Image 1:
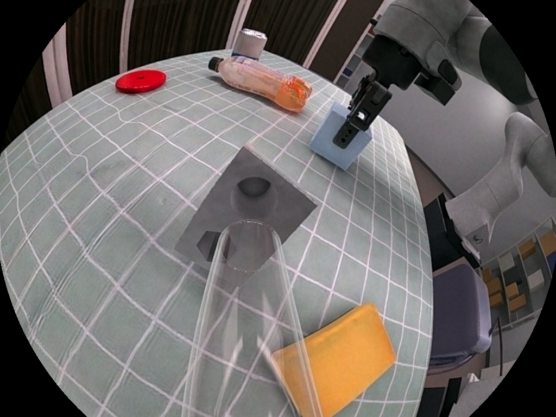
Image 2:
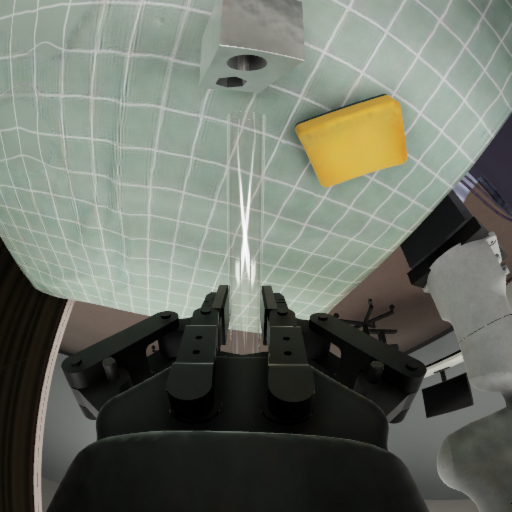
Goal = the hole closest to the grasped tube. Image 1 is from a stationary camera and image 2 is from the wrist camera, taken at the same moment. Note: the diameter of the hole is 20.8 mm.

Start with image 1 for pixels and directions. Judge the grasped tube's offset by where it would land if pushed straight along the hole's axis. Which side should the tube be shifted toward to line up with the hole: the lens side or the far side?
the lens side

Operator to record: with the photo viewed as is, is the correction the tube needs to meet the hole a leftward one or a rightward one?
Rightward
